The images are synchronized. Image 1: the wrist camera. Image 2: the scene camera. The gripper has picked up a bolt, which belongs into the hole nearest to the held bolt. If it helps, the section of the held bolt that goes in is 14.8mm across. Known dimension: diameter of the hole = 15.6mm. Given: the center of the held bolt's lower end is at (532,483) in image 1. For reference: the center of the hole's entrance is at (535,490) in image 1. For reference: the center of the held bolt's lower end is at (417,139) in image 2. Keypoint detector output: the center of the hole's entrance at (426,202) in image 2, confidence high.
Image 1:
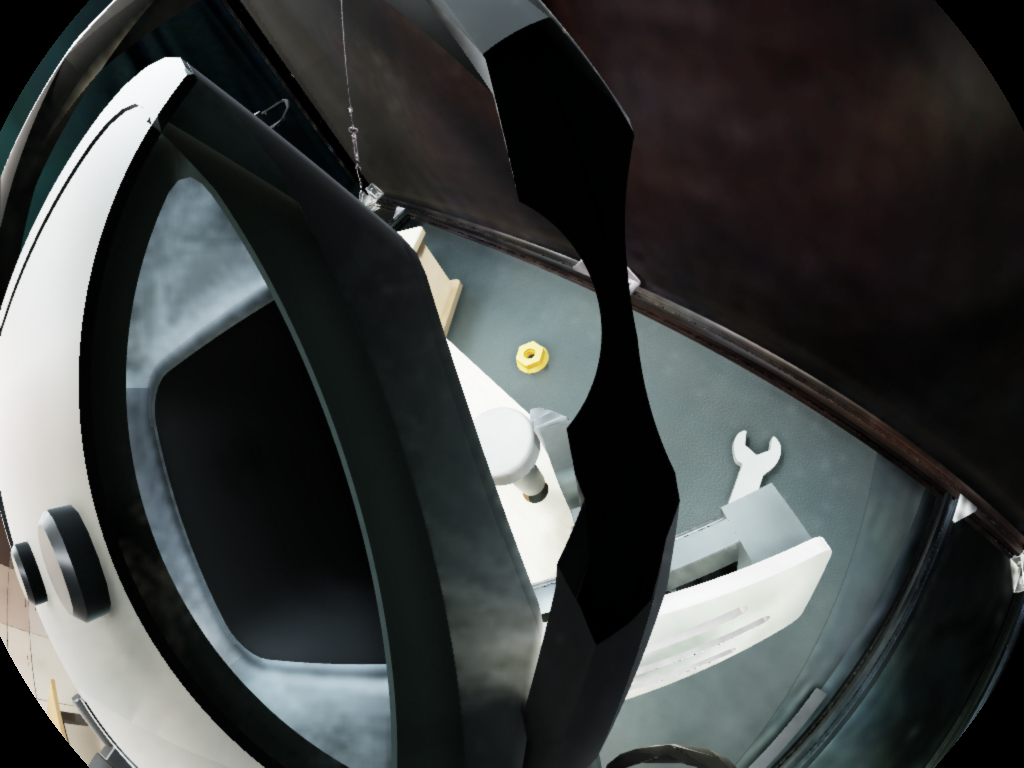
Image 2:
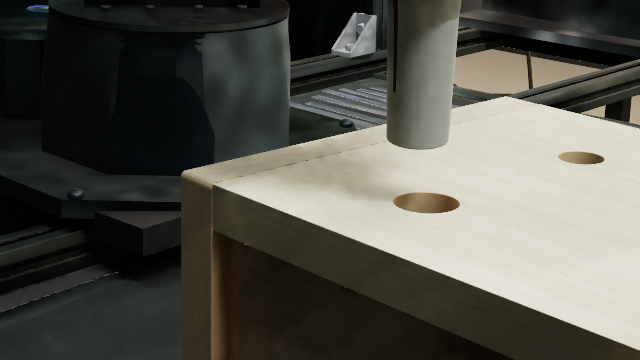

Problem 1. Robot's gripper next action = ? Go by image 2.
Tilt the bolt's tail end 5° farther from the camera, pivoting on its leading end. Shift the bolt 3 mm right. Then guide it straight in.
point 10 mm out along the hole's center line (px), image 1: (530,485)
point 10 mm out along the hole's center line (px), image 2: (428,161)
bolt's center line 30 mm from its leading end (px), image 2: (423,12)
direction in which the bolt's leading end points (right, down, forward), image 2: [-0.02, 0.92, 0.38]
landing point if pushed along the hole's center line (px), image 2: (414,202)
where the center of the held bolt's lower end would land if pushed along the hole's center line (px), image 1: (539,489)
